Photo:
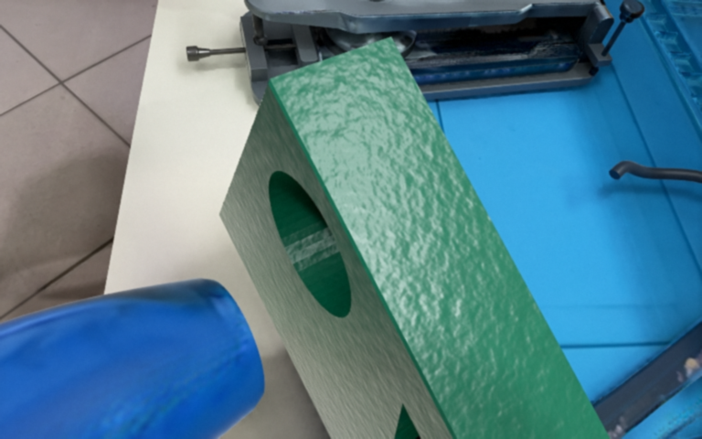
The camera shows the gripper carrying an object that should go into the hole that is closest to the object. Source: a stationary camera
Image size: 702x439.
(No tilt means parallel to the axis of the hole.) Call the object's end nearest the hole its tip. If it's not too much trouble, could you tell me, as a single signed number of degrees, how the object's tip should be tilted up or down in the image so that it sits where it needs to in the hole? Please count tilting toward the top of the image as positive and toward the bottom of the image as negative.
+4°

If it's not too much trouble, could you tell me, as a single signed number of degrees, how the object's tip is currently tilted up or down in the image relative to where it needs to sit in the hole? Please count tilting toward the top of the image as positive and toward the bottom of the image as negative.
-4°

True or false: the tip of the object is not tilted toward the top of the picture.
True

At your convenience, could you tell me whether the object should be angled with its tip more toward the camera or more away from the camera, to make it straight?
Toward

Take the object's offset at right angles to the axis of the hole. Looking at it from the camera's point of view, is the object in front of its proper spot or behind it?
front

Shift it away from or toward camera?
Away

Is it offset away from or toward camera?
Toward

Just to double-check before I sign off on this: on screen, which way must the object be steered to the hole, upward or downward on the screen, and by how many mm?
Upward, 11.8 mm

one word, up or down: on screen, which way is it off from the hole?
down
